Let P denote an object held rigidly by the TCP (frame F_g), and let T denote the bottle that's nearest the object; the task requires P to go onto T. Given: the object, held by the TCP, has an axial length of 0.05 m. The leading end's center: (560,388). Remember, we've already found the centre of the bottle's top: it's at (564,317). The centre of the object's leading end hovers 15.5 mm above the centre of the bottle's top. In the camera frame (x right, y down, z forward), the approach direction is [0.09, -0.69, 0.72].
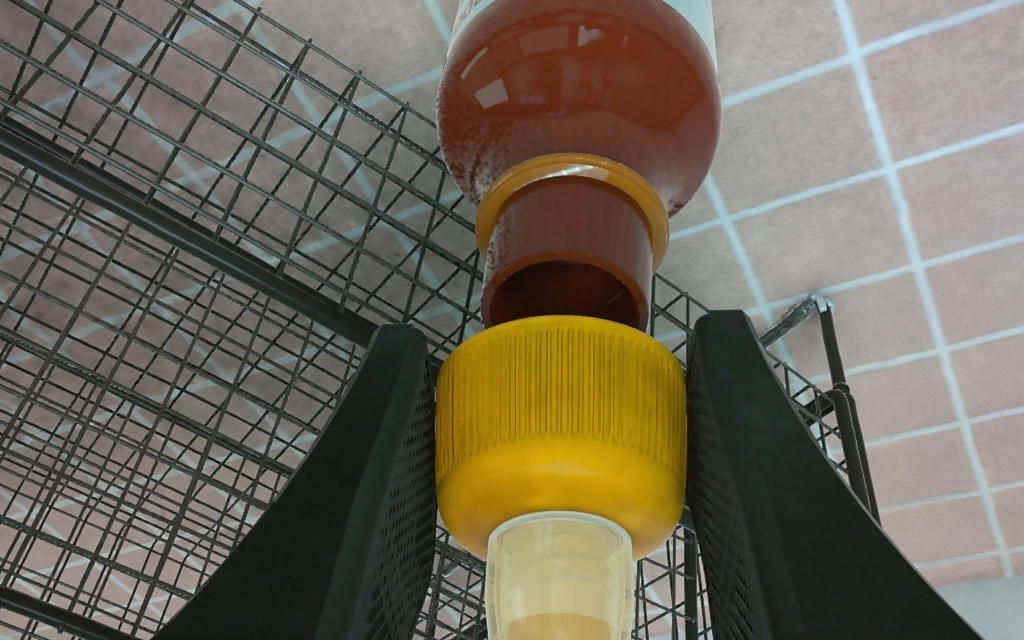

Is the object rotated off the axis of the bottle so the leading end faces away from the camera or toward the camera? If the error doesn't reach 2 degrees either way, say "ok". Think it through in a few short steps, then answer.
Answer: If it were straight, the object would be seen about 48° from end-on
It's seen about 57° from end-on
Its tail end leans 57 - 48 = 9° away from the camera, so its leading end points toward the camera
Answer: Toward
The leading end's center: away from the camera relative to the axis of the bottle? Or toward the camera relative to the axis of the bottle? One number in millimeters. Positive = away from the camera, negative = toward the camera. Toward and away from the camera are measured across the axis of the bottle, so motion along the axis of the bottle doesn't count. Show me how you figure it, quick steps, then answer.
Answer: Leading end at (560,388), bottle at (564,317)
Gap along the axis ≈ 15.5 mm
Pushed straight on, it lands at (566,307)
Its miss has a component of 10.1 px toward the camera
Scale that way ≈ 5.08 px/mm
Offset = 10.1 / 5.08 = 2.0 mm
Answer: -2.0
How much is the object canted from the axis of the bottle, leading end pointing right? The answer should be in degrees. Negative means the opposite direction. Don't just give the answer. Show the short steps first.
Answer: Leading end at (560,388)
30 mm back along its center line: (562,609)
If it were straight, that would be at (545,589)
The difference has a component of 18.2 px right
At about 8.96 px/mm, that's 18.2 / 8.96 = 2.0 mm
Its tail end leans asin(2.0 / 30) = 4° that way, so its leading end points left
Answer: -4
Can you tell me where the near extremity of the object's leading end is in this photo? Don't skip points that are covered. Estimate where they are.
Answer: (568,312)
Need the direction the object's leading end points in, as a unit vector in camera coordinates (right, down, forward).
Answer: [0.02, -0.80, 0.60]
